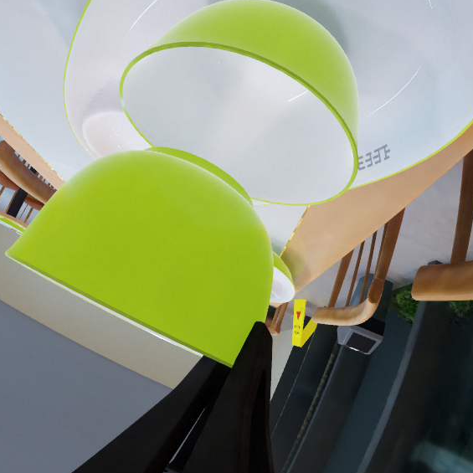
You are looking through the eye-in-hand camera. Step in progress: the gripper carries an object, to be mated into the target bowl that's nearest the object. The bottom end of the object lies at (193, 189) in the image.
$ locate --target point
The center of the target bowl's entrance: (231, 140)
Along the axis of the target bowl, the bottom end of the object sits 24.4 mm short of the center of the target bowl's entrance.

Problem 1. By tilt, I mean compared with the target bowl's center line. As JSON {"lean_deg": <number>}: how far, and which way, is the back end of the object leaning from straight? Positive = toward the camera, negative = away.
{"lean_deg": 4}
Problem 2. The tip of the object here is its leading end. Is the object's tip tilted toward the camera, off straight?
No.
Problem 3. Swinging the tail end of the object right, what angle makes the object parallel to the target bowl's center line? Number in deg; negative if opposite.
3
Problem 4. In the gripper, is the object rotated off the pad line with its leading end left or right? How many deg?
9° right
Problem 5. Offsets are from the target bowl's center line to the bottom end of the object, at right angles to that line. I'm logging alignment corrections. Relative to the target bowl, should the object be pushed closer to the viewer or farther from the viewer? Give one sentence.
It should be pushed closer to the viewer.
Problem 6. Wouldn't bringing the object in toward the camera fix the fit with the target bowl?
Yes
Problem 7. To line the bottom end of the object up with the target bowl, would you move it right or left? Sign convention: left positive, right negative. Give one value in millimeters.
-6.3
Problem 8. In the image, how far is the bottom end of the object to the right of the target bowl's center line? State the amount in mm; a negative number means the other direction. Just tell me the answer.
-6.3
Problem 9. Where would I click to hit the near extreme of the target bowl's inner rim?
(272, 67)
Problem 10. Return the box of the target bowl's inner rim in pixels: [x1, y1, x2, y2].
[122, 48, 352, 203]
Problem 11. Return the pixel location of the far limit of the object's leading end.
(183, 210)
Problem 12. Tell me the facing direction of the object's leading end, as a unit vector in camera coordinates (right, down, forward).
[0.41, -0.88, 0.22]
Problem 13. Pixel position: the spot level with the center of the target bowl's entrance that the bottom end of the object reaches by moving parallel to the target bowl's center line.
(213, 147)
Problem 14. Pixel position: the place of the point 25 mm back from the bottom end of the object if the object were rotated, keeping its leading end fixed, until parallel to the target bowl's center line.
(170, 237)
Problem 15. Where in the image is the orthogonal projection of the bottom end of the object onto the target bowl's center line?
(210, 185)
